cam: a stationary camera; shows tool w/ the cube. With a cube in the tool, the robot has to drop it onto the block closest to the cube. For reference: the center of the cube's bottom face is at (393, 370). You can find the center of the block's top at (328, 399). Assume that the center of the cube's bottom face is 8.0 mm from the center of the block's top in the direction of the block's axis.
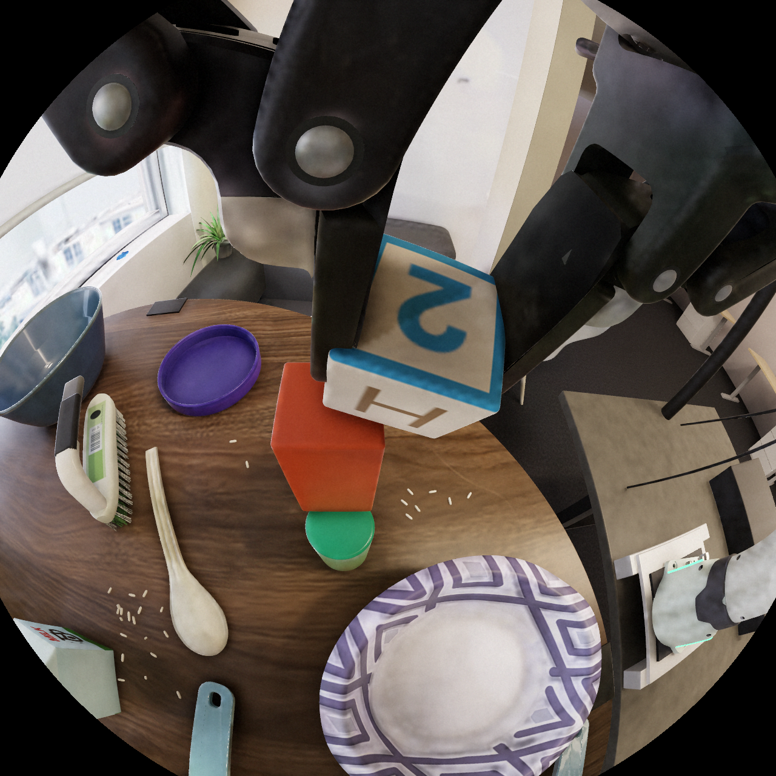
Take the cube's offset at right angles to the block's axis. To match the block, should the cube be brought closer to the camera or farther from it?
Closer

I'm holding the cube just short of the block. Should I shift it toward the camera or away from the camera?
I should shift it toward the camera.

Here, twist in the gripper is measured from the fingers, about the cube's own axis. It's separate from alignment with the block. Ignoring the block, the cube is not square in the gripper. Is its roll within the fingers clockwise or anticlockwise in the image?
Clockwise

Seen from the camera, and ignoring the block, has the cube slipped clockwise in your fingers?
Yes

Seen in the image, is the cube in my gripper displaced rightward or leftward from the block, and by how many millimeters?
Rightward, 17 mm

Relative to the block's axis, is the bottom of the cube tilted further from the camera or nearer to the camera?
further

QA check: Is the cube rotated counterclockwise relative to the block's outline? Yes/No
No

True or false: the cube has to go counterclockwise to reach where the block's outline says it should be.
True.
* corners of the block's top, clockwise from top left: (283, 360), (379, 361), (386, 447), (268, 446)
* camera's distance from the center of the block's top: 8.4 cm
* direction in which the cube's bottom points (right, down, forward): [-0.23, 0.30, 0.92]
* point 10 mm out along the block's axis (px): (327, 375)
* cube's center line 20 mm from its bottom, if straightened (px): (404, 309)
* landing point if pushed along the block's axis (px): (390, 389)
